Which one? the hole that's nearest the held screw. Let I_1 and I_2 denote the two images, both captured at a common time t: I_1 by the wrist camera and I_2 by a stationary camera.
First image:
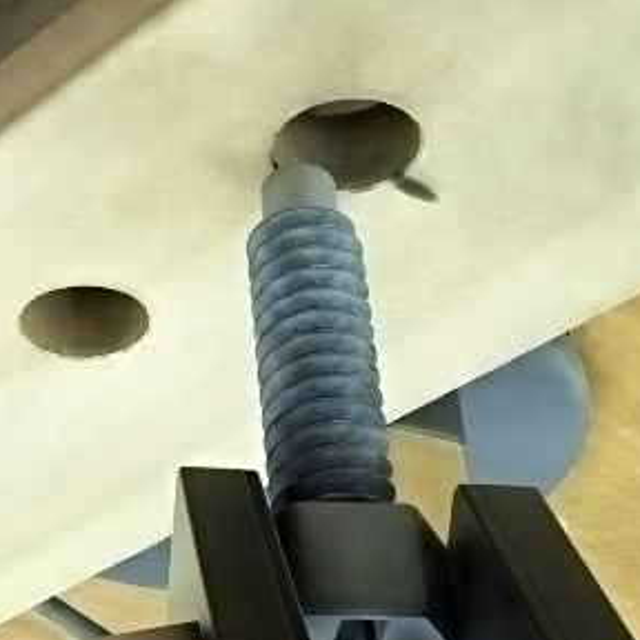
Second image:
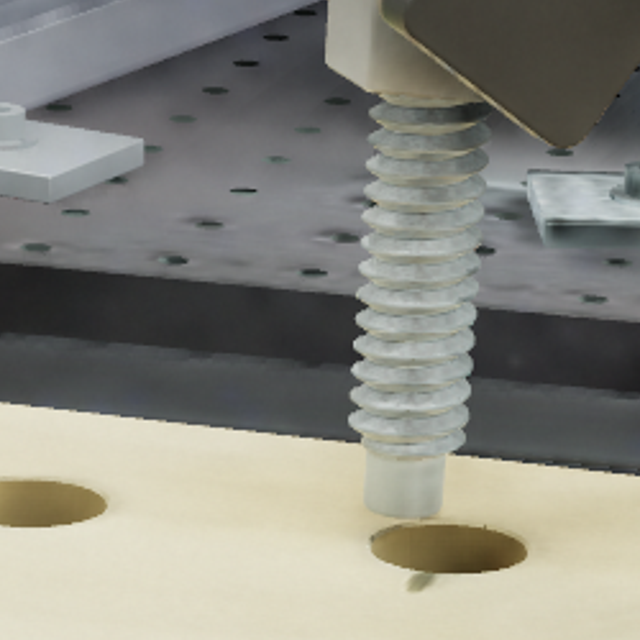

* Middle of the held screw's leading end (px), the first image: [297, 184]
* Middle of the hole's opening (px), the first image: [346, 148]
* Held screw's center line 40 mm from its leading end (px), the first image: [336, 542]
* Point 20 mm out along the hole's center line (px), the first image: [367, 317]
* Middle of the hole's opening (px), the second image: [449, 547]
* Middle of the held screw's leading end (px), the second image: [402, 508]
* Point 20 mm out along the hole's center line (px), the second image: [457, 339]
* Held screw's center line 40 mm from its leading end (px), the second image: [432, 87]
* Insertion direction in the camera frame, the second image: [-0.05, 0.95, 0.30]
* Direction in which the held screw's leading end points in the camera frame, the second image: [-0.09, 0.95, 0.29]
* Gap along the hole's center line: 2.5 mm
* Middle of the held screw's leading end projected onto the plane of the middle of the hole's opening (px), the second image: [401, 534]
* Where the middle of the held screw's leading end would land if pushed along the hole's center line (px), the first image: [295, 164]

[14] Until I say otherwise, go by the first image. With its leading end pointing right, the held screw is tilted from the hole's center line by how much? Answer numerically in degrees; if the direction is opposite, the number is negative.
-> -1

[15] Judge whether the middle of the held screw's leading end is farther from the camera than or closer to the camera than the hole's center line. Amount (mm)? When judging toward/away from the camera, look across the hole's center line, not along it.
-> Farther, 1.7 mm

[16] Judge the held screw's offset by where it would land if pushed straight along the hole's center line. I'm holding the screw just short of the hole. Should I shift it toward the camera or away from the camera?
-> I should shift it toward the camera.

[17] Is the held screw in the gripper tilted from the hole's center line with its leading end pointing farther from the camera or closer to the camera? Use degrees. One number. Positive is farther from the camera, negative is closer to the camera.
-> 2

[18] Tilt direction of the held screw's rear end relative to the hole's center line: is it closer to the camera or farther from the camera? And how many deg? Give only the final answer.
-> Closer, 2°

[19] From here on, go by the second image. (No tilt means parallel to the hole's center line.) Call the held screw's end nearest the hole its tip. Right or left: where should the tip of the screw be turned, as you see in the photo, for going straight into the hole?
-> right

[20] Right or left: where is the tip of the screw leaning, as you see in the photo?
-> left
